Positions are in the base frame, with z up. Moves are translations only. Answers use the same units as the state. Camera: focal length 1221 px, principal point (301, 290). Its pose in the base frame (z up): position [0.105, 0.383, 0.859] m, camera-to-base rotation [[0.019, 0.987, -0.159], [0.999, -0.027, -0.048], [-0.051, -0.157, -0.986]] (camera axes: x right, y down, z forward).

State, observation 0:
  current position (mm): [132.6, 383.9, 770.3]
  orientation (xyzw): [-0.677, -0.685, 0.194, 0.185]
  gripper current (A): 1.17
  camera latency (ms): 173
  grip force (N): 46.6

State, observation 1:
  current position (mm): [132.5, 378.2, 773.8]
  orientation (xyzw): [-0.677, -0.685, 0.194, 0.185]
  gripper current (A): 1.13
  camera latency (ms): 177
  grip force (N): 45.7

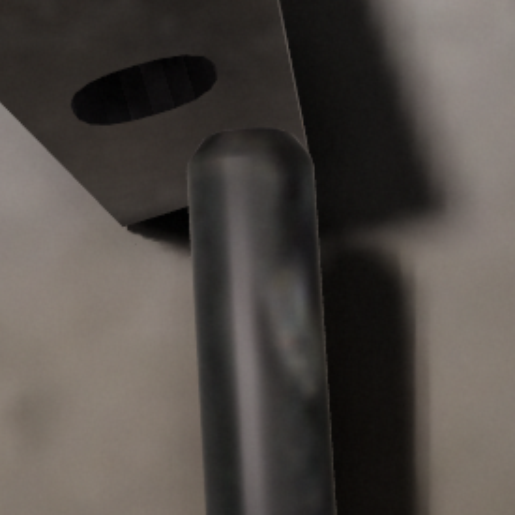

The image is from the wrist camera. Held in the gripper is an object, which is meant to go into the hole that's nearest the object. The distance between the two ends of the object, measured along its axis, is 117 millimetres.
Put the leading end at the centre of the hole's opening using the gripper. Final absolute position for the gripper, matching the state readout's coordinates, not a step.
[129.9, 371.5, 776.5]
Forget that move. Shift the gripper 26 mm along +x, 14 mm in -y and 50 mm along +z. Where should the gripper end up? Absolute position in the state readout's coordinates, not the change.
[158.5, 364.2, 823.8]
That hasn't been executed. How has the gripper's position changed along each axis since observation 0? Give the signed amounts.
[-0.1, -5.7, 3.5]
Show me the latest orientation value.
[-0.677, -0.685, 0.194, 0.185]
